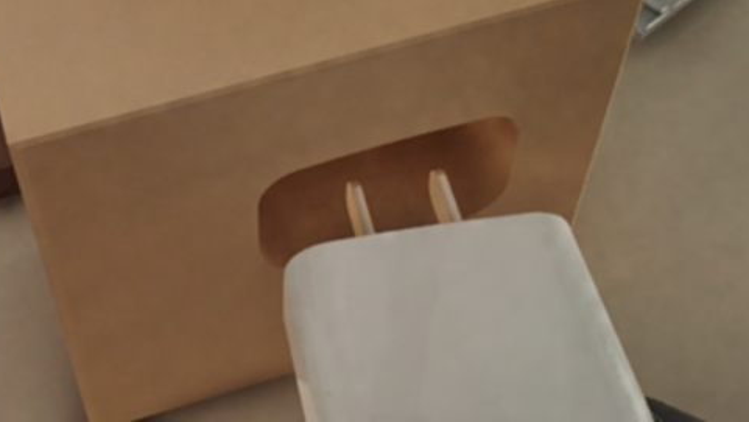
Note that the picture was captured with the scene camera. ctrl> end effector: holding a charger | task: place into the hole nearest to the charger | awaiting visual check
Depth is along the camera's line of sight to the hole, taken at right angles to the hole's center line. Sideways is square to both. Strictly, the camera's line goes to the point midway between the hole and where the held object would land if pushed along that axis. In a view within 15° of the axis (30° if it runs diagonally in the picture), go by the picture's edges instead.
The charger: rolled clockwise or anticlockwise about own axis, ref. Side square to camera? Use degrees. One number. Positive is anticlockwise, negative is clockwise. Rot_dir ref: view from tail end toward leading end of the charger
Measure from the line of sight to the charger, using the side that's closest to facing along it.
-15
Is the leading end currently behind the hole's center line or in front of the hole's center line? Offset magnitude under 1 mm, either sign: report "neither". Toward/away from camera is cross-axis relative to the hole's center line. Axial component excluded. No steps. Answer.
In front
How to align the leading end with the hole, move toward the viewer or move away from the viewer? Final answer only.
Away
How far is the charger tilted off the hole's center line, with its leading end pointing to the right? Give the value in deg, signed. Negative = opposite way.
8
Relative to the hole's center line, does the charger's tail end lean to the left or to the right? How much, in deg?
8° left
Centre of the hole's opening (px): (387, 194)
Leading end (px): (392, 181)
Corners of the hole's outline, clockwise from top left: (256, 179), (525, 105), (502, 207), (260, 277)
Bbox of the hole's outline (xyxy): [256, 105, 525, 277]
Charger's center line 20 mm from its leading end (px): (429, 295)
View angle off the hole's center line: 58°
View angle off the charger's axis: 55°
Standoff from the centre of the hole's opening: 3 mm
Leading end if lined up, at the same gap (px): (394, 208)
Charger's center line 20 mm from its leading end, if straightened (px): (450, 290)
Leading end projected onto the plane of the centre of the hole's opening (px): (385, 168)
